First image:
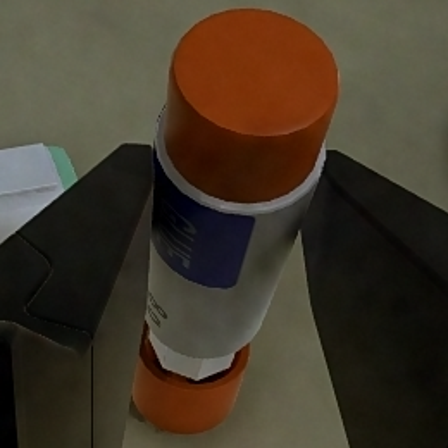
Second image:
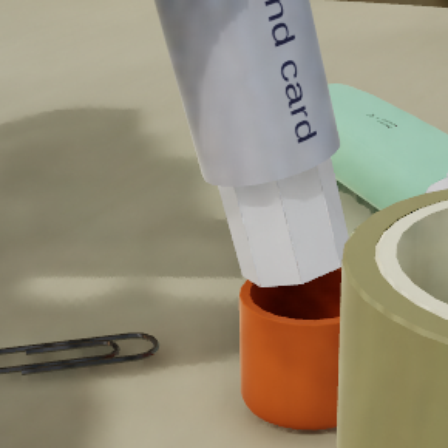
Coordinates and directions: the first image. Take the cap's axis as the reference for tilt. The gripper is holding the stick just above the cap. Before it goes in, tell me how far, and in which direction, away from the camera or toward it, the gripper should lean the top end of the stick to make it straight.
13 degrees, away from the camera
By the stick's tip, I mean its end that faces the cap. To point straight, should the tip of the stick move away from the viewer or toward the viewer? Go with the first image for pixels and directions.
toward
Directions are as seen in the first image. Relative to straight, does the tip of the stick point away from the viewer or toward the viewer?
away
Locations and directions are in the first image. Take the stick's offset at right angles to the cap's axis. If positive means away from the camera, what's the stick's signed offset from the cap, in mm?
-2.0 mm
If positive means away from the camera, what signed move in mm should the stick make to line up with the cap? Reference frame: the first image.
+2.0 mm
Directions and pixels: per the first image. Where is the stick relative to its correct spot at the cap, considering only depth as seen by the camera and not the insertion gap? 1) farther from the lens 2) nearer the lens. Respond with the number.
2
